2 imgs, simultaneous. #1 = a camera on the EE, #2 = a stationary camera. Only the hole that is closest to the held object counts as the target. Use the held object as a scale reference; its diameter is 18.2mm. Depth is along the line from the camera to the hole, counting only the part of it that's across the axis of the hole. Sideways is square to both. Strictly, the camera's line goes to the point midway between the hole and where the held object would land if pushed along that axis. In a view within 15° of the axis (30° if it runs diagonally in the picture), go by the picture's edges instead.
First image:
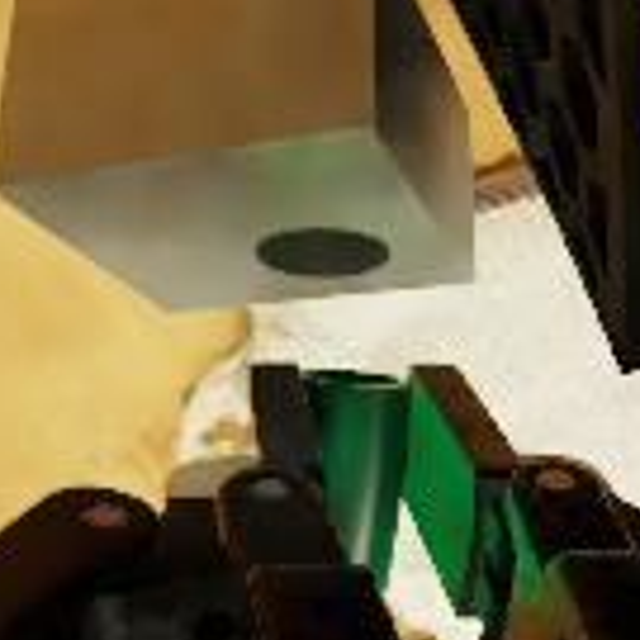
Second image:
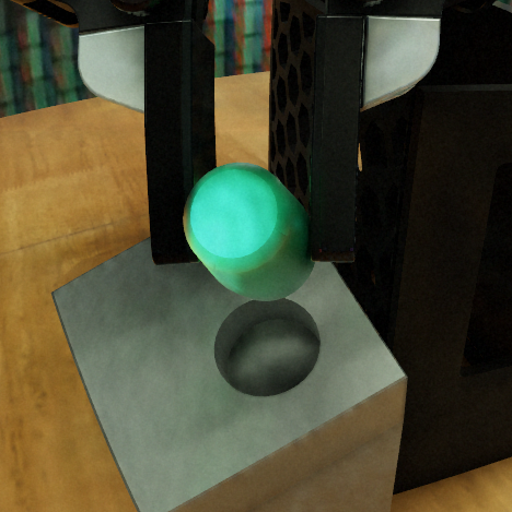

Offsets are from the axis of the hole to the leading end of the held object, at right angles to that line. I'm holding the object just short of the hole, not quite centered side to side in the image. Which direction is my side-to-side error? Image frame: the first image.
Rightward.
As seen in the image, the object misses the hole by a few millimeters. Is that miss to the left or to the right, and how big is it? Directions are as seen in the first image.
To the right, 5.0 mm
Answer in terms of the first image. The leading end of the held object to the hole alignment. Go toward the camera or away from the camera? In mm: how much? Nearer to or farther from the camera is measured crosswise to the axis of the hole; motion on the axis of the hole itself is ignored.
away, 7.9 mm
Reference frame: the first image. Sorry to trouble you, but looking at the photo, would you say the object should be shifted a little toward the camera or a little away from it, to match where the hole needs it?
away
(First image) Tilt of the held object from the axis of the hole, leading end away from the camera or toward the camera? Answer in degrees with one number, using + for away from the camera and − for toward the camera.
-23
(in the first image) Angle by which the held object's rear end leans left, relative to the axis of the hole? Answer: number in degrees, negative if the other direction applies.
4
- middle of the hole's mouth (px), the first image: [322, 254]
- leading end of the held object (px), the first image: [353, 377]
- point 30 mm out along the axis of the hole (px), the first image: [318, 436]
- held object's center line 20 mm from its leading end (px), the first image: [341, 507]
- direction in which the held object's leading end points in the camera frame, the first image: [0.07, -0.99, -0.08]
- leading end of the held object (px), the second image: [266, 250]
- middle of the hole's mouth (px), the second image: [266, 345]
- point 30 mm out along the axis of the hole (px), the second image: [234, 275]
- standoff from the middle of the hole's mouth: 22.7 mm
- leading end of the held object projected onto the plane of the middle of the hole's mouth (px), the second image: [284, 305]
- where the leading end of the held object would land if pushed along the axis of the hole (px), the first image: [354, 236]
